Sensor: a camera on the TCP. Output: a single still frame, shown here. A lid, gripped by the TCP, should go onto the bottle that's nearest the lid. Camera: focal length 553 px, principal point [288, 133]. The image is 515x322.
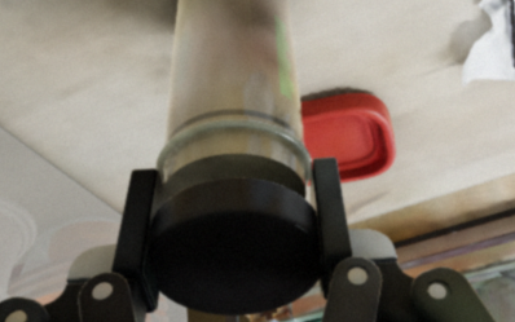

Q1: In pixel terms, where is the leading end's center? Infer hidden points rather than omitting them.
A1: [236, 236]
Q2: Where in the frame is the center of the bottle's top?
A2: [235, 198]
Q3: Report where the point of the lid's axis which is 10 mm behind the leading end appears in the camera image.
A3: [236, 264]
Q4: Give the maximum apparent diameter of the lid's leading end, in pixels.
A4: 171 px
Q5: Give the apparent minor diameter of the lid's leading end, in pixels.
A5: 107 px
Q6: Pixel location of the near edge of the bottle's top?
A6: [234, 153]
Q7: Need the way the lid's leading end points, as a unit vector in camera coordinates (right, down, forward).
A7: [-0.06, -0.66, 0.75]
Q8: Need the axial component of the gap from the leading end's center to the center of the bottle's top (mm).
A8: 15.5 mm
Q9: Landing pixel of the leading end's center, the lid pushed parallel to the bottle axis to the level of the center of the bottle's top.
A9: [236, 192]
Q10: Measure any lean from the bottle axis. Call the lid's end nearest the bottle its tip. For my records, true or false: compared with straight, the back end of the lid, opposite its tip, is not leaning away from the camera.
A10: True
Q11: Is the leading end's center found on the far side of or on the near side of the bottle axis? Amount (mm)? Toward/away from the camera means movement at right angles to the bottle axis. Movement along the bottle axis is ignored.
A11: near side, 2.9 mm
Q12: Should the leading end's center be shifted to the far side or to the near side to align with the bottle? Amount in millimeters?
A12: far side, 2.9 mm
